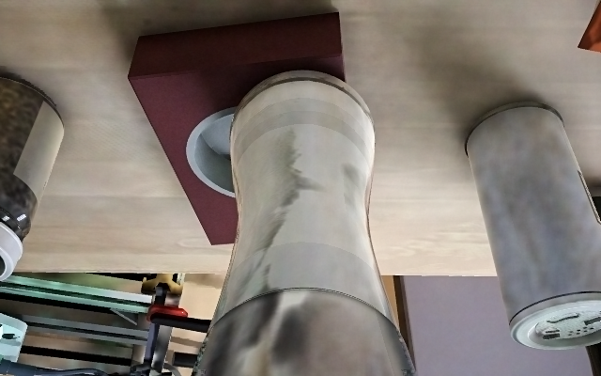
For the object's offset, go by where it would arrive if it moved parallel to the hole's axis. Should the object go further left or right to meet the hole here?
left
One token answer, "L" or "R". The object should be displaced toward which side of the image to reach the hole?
L
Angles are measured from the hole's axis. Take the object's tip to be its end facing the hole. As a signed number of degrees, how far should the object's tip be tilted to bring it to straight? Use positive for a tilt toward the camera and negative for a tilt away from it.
+23°
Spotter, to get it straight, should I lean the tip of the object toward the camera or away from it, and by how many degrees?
Toward the camera, 23°
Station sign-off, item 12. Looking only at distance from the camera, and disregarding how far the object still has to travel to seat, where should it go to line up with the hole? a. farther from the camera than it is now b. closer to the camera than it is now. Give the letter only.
a
